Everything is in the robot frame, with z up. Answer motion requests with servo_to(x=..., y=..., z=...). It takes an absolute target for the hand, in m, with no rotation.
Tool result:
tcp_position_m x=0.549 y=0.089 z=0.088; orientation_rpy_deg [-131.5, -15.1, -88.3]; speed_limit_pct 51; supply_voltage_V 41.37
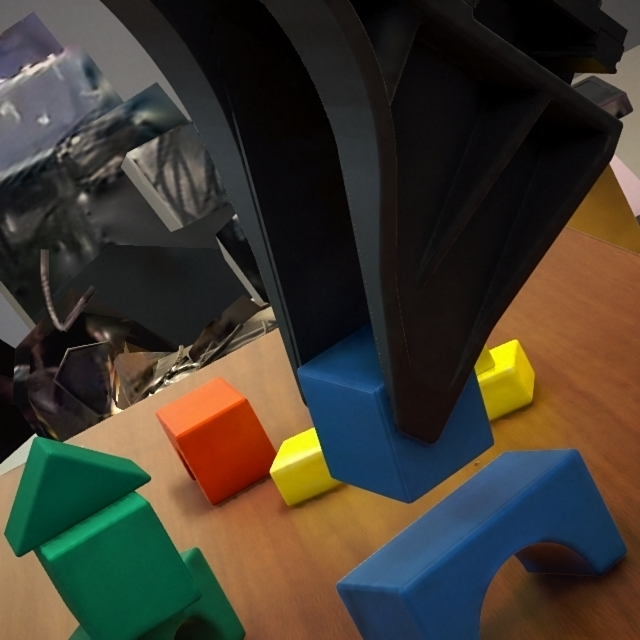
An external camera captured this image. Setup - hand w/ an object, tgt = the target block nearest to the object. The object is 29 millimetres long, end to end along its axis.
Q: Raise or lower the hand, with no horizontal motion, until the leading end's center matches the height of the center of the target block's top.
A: servo_to(x=0.549, y=0.089, z=0.071)
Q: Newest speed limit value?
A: 51%
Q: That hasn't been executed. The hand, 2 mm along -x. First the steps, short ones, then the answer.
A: Now at x=0.549 y=0.089 z=0.088
Move by x=-0.002 y=0.000 z=0.000
x: 0.549 - 0.002 = 0.547
y: 0.089 + 0.000 = 0.089
z: 0.088 + 0.000 = 0.088
So: servo_to(x=0.547, y=0.089, z=0.088)
